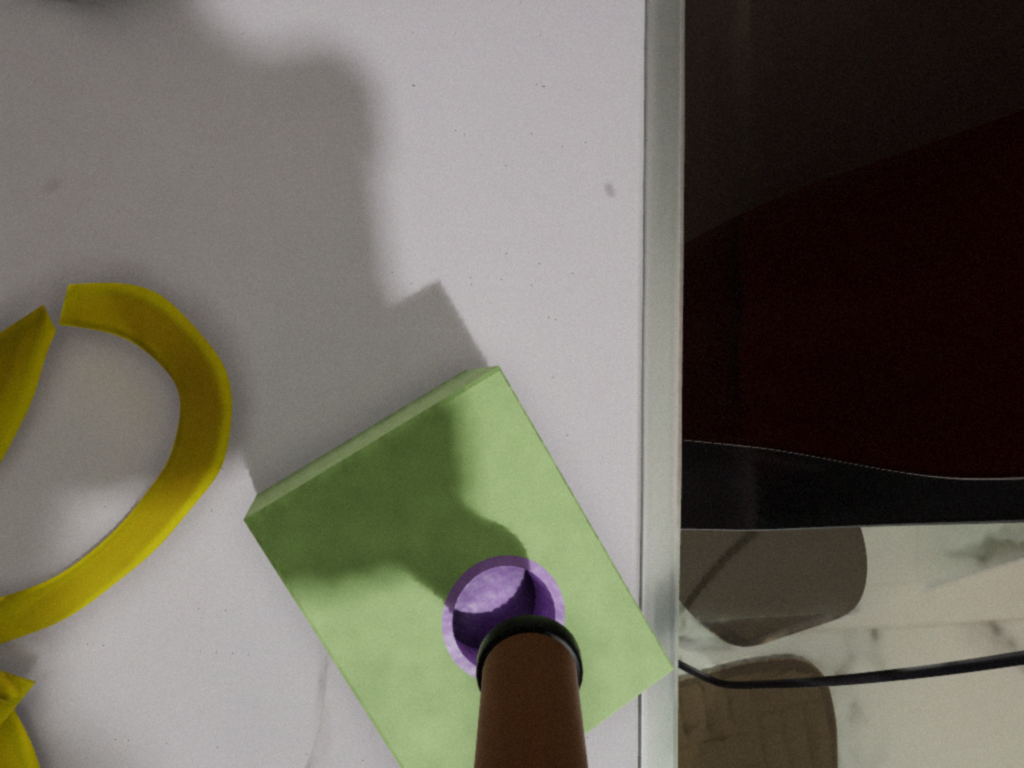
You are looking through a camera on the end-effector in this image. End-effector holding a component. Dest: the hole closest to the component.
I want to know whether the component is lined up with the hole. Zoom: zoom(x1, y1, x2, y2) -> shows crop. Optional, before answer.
zoom(420, 438, 750, 768)
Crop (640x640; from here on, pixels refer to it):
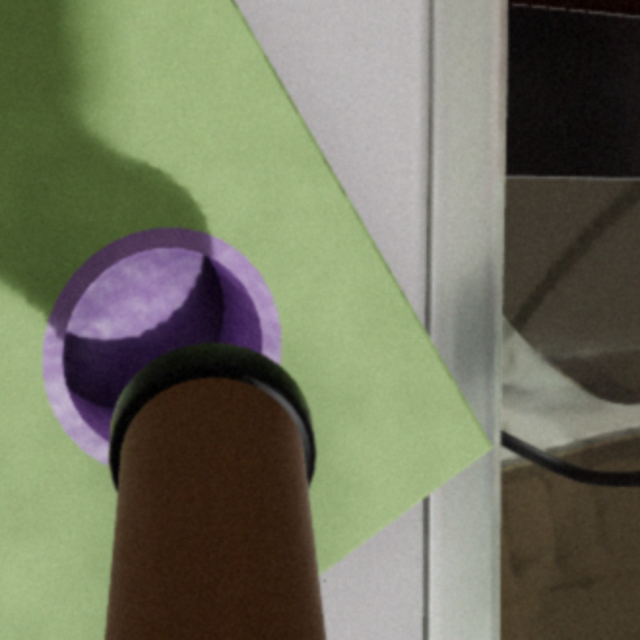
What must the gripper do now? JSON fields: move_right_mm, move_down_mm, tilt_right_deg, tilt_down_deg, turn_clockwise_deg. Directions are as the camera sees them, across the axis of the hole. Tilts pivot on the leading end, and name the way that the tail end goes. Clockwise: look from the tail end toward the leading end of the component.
{"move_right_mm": 0.0, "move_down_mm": -2.2, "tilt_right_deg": 13, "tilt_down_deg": -14, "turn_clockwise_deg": 0}
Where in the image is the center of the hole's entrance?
(164, 351)
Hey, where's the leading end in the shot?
(211, 431)
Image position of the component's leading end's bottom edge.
(211, 521)
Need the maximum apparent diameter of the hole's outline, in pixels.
211
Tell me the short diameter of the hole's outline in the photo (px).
194
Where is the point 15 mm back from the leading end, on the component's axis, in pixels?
(215, 532)
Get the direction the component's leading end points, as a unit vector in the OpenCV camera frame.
[0.00, -0.23, 0.97]
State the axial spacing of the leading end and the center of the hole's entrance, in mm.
19
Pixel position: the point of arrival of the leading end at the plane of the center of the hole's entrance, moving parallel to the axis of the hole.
(163, 372)
